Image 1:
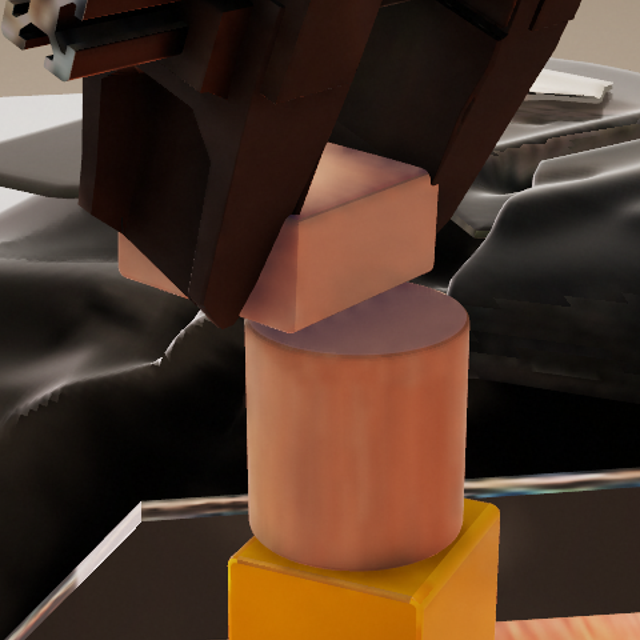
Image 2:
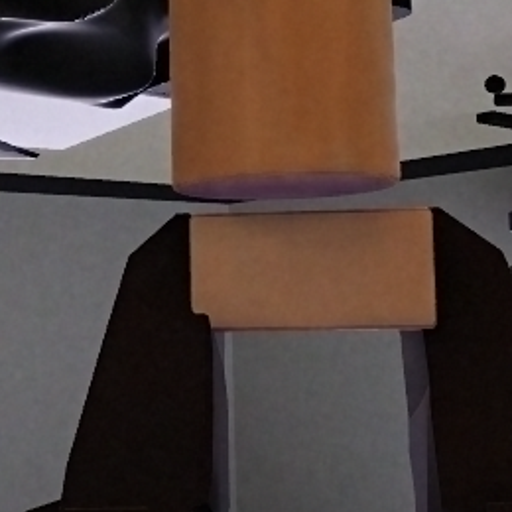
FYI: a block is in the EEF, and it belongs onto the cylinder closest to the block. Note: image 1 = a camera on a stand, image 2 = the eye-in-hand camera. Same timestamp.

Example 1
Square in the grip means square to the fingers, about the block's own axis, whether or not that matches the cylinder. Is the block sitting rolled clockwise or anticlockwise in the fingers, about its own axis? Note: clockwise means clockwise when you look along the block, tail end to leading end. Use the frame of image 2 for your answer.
anticlockwise
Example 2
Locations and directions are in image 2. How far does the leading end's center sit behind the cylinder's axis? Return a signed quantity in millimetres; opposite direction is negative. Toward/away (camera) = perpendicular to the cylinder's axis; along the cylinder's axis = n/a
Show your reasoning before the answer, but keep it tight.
Image 2: leading end at (309, 223), cylinder at (285, 189)
Image 1: leading end at (277, 274), cylinder at (357, 313)
Let g be the gap along the axis, d the offset away from image 2's camera, and s the offset to the right in image 2
s ≈ 3.0 mm
In image 2 it looks 4.9 mm out along the axis: 0.99 g + 0.11 d = 4.9
In image 1 it looks -10.4 mm across the axis (right is positive): -0.79 d - 0.61 s = -10.4
Solving: g = 3.7 mm, d = 10.8 mm
So: 10.8
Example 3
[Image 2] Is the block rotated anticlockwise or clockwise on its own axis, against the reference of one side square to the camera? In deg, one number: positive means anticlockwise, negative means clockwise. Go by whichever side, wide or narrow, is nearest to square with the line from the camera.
0
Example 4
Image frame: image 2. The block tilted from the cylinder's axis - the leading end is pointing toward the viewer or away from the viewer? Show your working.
If it were straight, the block would be seen about 86° from end-on
It's seen about 83° from end-on
Its tail end leans 86 - 83 = 3° toward the viewer, so its leading end points away from the viewer
So: away
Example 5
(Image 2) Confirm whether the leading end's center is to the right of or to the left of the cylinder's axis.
right
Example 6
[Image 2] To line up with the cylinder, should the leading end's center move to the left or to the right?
left
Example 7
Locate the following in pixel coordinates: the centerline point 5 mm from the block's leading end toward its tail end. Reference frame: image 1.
(278, 238)
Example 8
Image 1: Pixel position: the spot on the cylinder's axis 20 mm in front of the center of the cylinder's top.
(358, 162)
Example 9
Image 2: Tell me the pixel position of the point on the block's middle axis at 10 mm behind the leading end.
(311, 295)
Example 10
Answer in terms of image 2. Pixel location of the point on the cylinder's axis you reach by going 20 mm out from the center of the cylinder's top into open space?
(291, 347)
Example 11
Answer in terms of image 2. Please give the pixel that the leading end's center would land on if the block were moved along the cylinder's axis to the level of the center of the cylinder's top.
(308, 196)
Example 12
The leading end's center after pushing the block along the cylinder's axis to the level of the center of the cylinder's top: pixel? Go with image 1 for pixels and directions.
(278, 301)
